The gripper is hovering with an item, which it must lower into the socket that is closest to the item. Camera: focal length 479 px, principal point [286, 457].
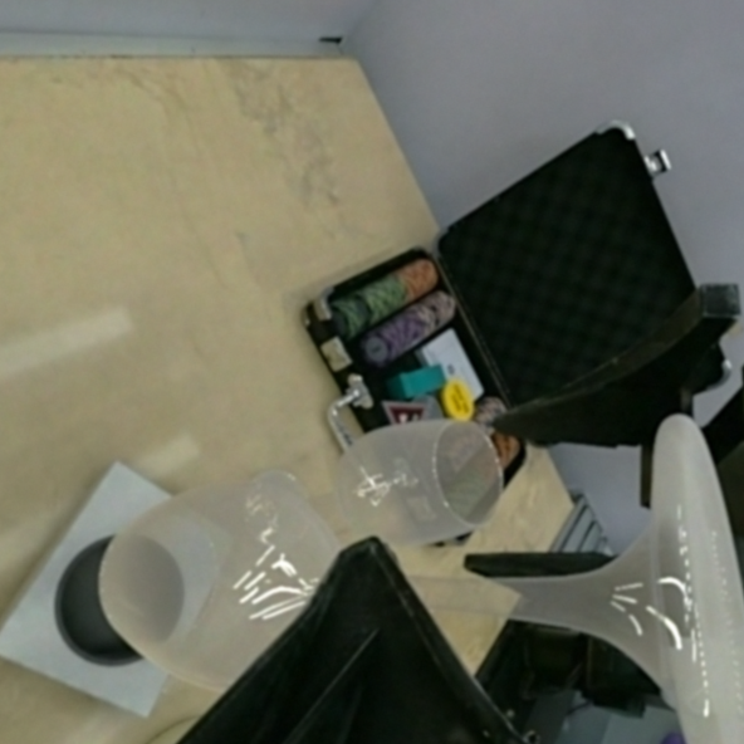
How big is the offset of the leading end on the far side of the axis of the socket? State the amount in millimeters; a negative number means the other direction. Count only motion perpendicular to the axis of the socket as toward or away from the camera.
-11
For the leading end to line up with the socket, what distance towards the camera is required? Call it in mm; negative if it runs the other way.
-11
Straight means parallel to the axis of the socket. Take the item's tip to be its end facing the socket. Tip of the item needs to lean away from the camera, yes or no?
Yes
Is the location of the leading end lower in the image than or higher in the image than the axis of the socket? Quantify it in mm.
13 mm higher
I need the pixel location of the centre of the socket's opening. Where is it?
[123, 598]
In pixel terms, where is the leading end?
[164, 576]
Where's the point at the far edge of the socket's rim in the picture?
[178, 602]
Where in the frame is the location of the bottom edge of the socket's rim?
[112, 660]
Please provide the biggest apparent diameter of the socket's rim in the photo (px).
127
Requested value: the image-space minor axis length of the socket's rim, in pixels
113
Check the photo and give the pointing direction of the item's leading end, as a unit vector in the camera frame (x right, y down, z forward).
[-0.69, 0.15, 0.71]
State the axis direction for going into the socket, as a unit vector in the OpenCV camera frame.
[-0.56, 0.19, 0.81]
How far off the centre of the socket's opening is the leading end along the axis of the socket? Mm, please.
Can't tell exactly from this far: probably 89 to 123 mm. A closer look would help.
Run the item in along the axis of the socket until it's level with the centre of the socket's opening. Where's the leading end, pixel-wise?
[110, 574]
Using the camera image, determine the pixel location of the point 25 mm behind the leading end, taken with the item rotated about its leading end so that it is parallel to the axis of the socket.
[184, 576]
